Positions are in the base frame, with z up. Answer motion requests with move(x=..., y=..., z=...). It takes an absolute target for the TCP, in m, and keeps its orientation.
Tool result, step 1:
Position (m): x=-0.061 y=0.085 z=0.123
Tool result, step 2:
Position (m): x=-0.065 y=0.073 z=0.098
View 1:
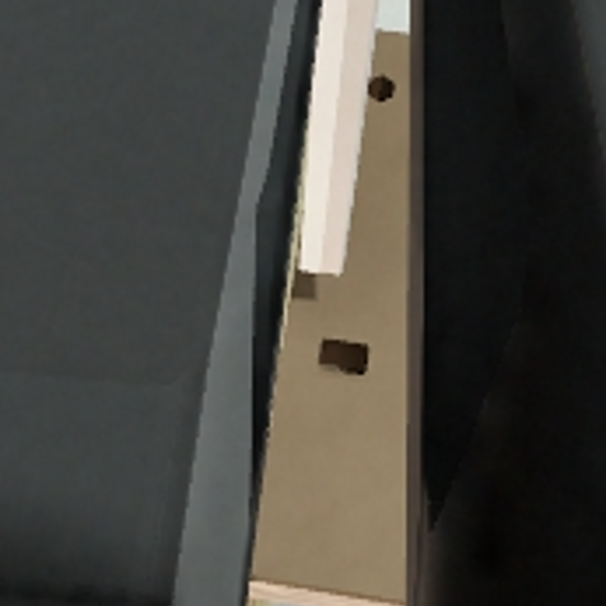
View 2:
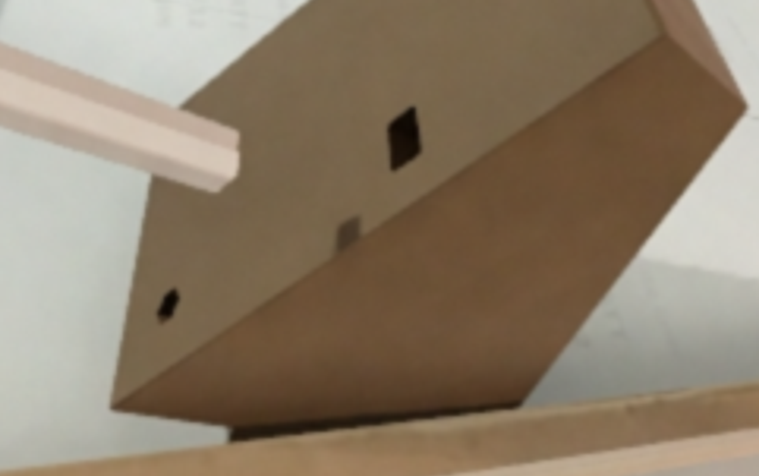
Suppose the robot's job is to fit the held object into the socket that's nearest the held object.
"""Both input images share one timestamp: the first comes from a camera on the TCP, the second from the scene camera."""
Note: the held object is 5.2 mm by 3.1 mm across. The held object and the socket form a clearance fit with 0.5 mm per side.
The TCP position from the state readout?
x=-0.065 y=0.073 z=0.098
